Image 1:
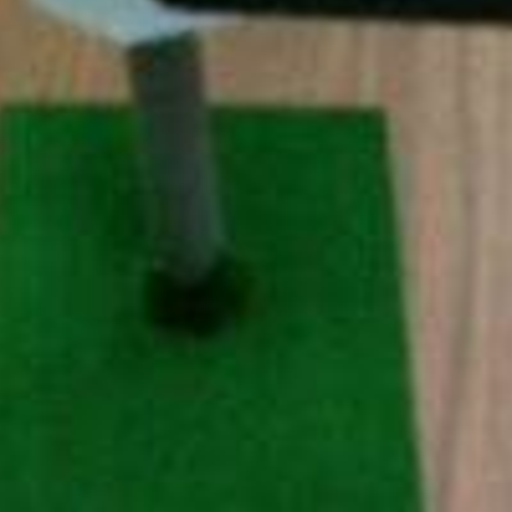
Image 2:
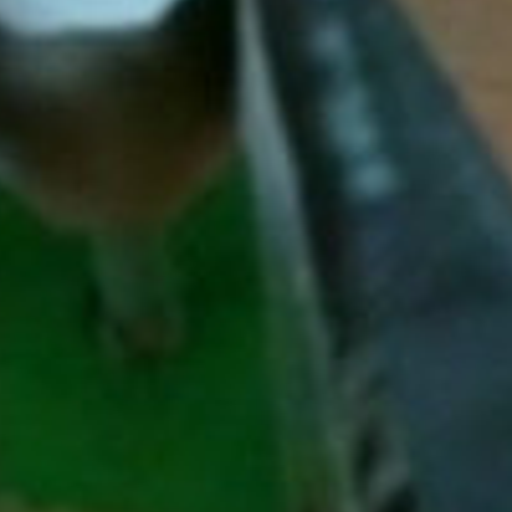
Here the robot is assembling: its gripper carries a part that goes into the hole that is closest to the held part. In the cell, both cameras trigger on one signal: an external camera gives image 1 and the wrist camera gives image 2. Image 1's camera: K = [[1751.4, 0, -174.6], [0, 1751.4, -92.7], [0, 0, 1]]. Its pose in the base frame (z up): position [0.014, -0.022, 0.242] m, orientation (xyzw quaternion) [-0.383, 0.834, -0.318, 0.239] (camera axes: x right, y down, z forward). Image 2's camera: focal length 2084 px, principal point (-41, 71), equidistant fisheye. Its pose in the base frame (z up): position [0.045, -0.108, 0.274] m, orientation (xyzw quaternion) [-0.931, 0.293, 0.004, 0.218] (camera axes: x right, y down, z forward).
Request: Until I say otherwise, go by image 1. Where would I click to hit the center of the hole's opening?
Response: (186, 286)

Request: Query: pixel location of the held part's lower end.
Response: (189, 274)

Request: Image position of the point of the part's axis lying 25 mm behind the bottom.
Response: (160, 27)

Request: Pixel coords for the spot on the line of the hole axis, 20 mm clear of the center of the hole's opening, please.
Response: (180, 95)

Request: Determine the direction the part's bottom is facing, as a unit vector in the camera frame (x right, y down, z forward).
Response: [0.21, 0.71, 0.68]

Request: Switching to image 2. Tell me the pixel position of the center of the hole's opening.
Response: (141, 317)

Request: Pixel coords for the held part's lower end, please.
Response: (141, 316)

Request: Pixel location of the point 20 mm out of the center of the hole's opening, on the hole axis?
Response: (123, 217)

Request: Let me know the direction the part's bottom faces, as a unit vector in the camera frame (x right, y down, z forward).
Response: [0.13, 0.45, 0.88]

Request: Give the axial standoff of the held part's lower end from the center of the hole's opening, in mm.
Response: 1 mm

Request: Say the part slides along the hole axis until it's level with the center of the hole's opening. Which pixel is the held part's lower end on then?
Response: (142, 321)

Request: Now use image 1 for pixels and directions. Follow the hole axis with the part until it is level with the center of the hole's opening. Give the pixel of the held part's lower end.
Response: (190, 284)

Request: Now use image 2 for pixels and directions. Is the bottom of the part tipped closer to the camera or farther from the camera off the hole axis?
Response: closer

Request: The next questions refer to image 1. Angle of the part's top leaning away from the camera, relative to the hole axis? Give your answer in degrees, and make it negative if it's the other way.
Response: 0

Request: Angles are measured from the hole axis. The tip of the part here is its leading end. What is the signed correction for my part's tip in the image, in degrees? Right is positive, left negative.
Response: -3°

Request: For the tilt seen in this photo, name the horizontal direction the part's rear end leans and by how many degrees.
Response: Left, 3°
